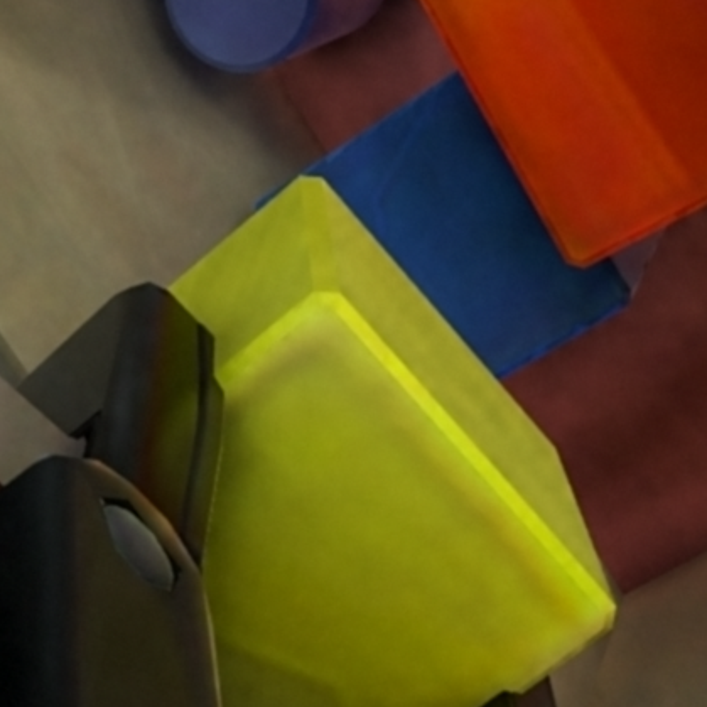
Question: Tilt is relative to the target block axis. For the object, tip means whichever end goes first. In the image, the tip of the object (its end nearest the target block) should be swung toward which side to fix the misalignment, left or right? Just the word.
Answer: right

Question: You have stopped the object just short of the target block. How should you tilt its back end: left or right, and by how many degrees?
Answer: Left, 16°

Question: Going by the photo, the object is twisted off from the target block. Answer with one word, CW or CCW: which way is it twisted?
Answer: CCW

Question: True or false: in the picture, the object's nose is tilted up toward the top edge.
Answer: True

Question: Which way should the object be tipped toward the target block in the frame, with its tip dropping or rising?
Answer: dropping

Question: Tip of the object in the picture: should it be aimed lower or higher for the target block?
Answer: lower

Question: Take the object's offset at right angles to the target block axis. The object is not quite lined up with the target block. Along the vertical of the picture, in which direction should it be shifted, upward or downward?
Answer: Upward
